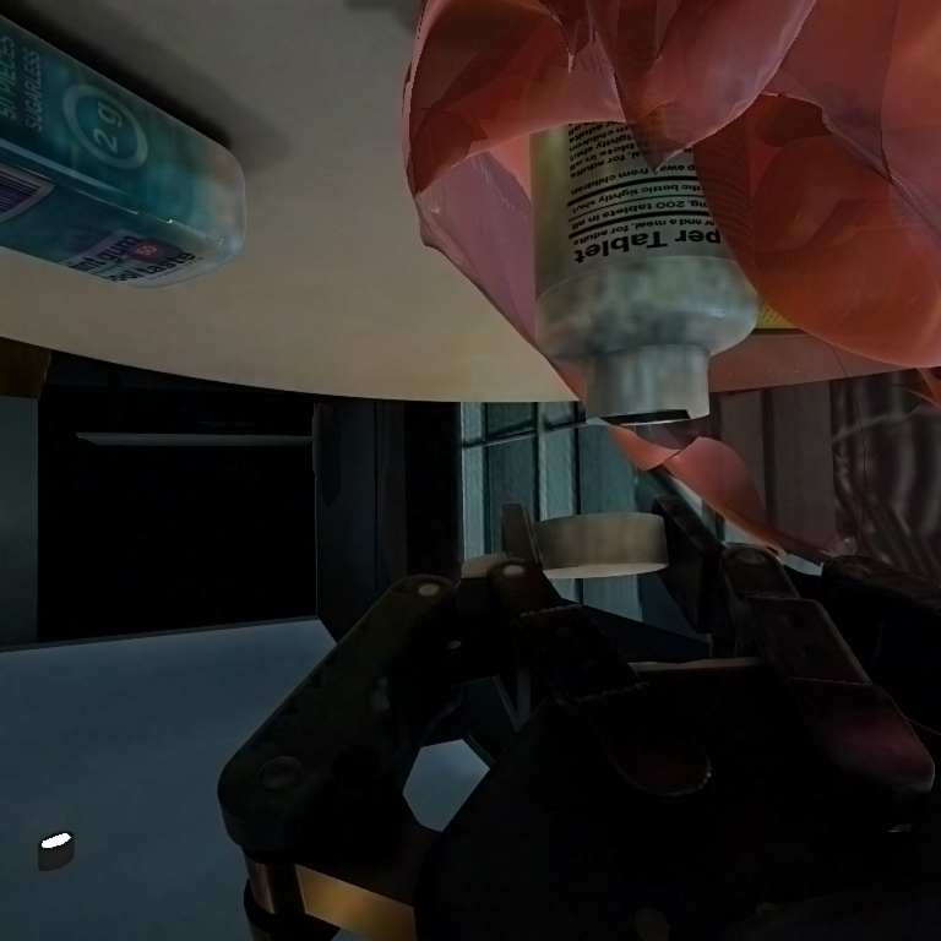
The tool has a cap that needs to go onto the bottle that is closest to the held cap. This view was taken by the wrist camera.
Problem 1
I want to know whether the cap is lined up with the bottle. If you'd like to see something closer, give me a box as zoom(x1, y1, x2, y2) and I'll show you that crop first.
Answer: zoom(430, 330, 810, 710)
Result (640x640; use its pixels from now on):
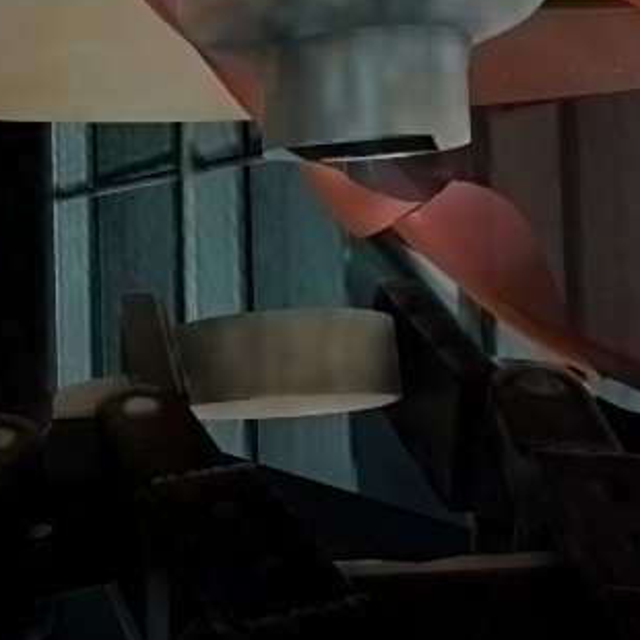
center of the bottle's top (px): (363, 149)
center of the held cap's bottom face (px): (271, 331)
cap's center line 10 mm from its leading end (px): (277, 391)
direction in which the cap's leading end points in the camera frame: [-0.05, -0.96, 0.27]
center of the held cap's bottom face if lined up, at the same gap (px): (373, 332)
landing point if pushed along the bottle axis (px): (263, 162)

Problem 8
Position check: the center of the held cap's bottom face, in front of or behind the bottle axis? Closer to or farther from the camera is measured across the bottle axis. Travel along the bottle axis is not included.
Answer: behind

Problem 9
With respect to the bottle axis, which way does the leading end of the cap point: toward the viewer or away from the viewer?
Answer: away

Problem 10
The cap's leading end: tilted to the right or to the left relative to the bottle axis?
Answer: left

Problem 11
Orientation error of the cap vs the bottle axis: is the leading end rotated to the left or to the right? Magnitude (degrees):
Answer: left, 4°
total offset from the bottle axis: 18.5 mm
